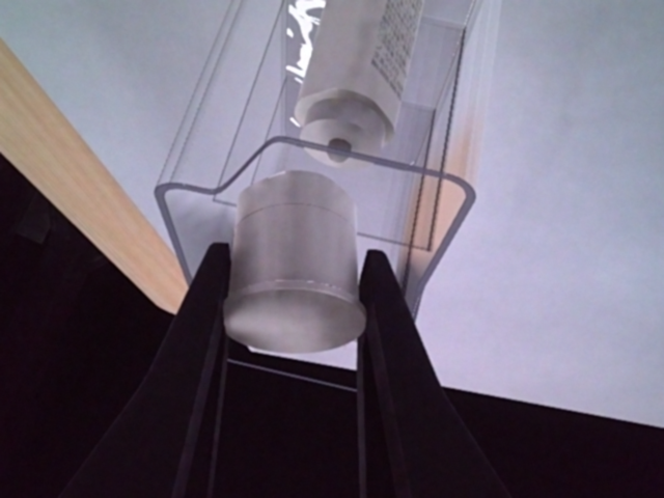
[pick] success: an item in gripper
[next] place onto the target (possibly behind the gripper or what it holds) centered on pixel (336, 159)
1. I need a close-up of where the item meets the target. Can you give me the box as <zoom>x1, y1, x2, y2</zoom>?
<zoom>100, 50, 460, 410</zoom>
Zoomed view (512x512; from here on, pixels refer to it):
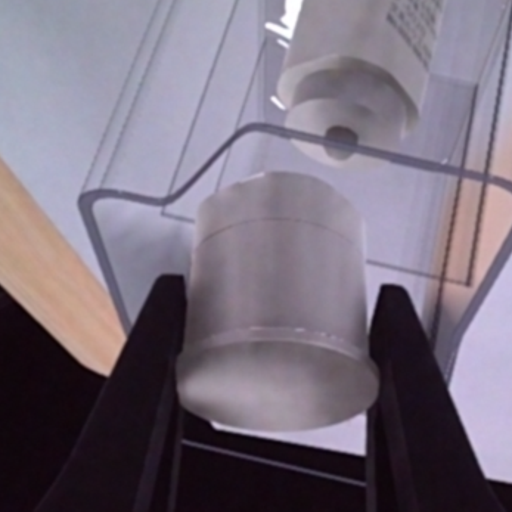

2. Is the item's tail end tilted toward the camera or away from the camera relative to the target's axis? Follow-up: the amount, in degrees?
toward, 9°

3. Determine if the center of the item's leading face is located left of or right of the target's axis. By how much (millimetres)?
left, 5.5 mm

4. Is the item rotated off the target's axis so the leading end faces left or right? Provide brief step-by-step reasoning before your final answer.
Leading end at [280, 225]
20 mm back along its center line: [276, 348]
If it were straight, that would be at [244, 352]
The difference has a component of 29.5 px right
At about 7.54 px/mm, that's 29.5 / 7.54 = 3.9 mm
Its tail end leans asin(3.9 / 20) = 11° that way, so its leading end points left
Answer: left

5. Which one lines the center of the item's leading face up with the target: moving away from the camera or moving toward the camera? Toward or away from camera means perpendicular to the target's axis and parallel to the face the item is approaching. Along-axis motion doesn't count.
away

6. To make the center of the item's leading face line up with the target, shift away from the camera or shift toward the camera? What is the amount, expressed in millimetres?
away, 7.9 mm

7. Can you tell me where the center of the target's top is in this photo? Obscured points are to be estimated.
[336, 155]

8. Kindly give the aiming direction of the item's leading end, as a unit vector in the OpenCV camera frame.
[0.00, -0.84, 0.54]

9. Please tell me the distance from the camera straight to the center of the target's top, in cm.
14.4 cm

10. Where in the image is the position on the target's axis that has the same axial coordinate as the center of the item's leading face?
[309, 258]

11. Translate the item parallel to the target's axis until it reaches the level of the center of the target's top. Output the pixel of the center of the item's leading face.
[310, 118]
